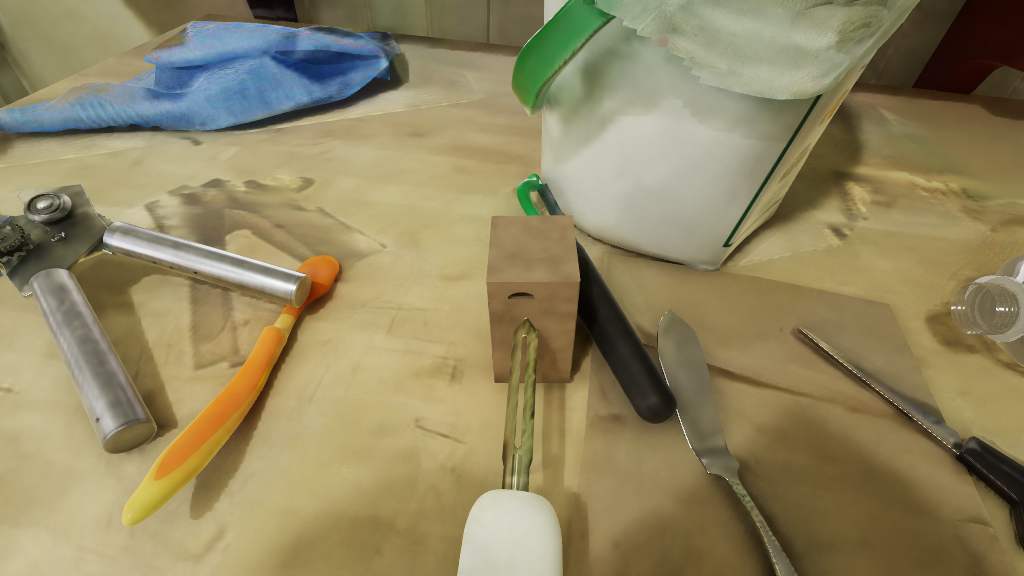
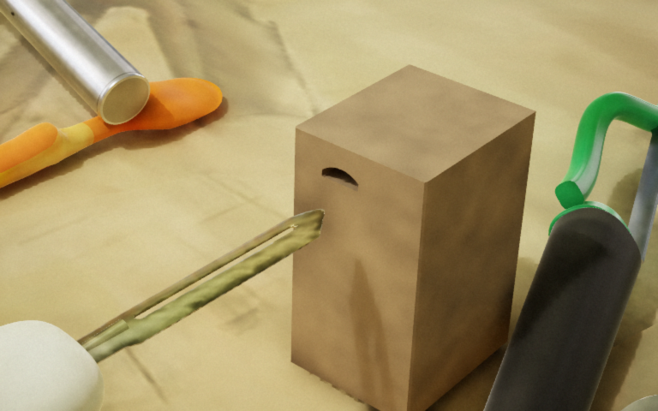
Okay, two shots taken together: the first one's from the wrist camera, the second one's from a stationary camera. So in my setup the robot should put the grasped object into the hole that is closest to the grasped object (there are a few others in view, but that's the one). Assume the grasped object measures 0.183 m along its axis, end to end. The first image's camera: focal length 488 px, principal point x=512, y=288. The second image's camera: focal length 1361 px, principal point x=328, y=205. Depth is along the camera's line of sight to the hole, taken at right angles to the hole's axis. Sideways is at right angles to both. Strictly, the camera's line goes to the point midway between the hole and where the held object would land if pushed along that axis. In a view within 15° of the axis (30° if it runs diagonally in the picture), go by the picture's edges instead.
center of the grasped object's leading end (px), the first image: x=526, y=318
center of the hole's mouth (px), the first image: x=521, y=295
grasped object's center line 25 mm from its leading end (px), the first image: x=522, y=371
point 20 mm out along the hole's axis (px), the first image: x=520, y=333
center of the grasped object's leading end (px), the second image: x=323, y=210
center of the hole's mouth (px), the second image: x=340, y=176
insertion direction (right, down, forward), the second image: [0.63, -0.39, 0.67]
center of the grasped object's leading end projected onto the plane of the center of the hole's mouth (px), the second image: x=346, y=196
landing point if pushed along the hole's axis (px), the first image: x=526, y=303
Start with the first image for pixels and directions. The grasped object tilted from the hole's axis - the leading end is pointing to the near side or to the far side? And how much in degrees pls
near side, 4°
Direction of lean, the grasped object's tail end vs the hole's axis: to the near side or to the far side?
far side
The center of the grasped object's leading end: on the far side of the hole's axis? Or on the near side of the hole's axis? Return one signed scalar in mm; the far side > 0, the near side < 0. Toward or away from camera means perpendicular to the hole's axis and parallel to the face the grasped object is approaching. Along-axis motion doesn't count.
4.3
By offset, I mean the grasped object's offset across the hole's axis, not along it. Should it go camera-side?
Yes.
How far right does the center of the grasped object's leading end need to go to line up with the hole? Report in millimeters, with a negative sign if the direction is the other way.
-2.1
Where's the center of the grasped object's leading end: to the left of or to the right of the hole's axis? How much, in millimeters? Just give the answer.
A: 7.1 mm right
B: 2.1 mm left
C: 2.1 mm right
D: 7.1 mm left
C
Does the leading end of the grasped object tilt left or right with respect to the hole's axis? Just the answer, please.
right
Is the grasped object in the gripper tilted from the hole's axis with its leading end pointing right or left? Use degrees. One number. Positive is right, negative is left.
3
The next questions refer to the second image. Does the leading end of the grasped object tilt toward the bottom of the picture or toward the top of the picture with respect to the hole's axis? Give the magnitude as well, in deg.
0°
